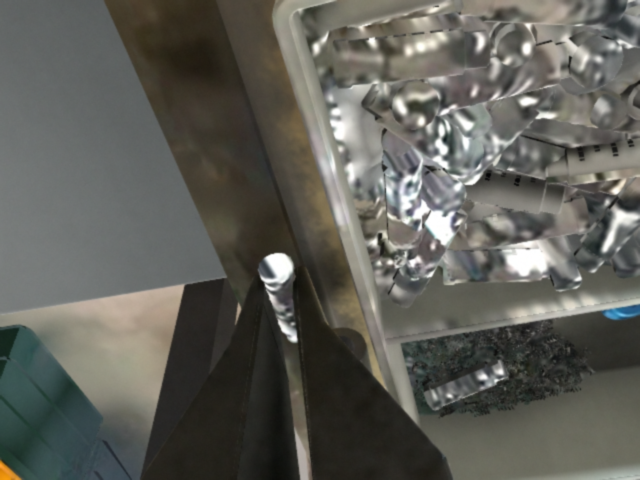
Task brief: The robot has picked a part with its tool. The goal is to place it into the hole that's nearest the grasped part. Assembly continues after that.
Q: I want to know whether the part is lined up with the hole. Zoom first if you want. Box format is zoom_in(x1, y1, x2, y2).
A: zoom_in(220, 220, 410, 410)
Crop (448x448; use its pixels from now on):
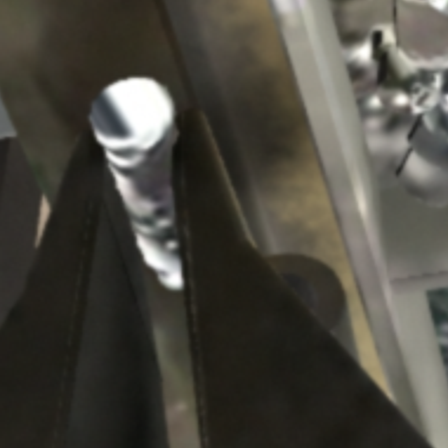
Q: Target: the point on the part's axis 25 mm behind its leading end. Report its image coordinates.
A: (133, 118)
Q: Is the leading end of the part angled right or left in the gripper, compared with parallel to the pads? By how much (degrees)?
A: Left, 1°
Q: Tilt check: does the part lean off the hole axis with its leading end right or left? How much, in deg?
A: Right, 1°
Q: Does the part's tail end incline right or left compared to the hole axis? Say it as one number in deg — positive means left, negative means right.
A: 1
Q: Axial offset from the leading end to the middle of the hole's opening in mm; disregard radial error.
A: 4.6 mm
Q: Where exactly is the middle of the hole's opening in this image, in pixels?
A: (280, 303)
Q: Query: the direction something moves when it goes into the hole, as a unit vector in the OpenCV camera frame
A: [0.18, 0.74, 0.64]
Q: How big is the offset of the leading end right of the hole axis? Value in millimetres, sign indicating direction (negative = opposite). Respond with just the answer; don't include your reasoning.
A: -9.6
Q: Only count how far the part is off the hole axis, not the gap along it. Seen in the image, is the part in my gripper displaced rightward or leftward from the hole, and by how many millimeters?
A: Leftward, 9.6 mm
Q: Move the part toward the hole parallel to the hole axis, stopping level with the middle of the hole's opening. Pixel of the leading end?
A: (192, 295)
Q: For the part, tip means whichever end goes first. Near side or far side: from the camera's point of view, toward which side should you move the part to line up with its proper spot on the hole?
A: Near side
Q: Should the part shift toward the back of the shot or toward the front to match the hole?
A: Toward the front
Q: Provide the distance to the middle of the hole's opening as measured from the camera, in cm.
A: 16.9 cm
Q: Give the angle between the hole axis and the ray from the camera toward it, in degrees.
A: 40°
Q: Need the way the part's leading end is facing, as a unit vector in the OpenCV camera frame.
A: [0.19, 0.74, 0.65]
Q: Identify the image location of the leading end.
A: (184, 270)
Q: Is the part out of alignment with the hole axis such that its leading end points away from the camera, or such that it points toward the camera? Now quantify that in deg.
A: 0°
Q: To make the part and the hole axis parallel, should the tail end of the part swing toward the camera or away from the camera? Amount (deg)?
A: 0°
